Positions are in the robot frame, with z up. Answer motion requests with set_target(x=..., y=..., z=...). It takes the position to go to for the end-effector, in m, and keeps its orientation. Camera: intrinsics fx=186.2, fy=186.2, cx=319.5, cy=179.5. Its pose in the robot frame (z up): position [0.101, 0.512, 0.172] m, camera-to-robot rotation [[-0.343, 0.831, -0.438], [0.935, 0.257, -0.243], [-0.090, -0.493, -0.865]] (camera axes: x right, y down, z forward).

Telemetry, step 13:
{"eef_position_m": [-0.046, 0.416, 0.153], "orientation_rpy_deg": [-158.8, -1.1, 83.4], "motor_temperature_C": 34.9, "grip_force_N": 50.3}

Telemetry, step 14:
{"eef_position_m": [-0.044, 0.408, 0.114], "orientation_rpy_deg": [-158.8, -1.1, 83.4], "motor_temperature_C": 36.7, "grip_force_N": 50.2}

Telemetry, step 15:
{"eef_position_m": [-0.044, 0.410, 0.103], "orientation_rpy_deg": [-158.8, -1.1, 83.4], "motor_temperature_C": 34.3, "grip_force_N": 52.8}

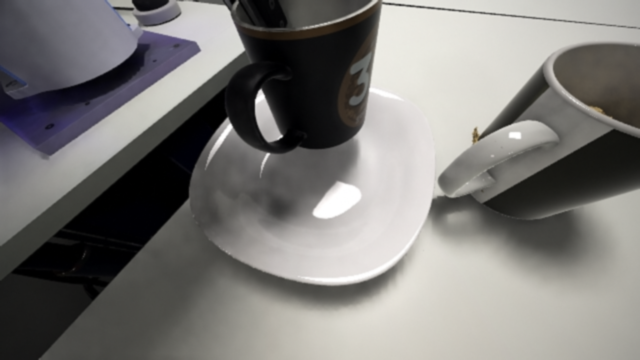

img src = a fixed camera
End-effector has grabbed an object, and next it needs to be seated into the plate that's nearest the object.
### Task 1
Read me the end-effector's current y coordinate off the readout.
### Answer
0.410
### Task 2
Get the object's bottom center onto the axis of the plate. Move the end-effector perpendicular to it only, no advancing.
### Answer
set_target(x=-0.009, y=0.418, z=0.103)
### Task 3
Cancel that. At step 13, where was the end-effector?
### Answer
[-0.046, 0.416, 0.153]
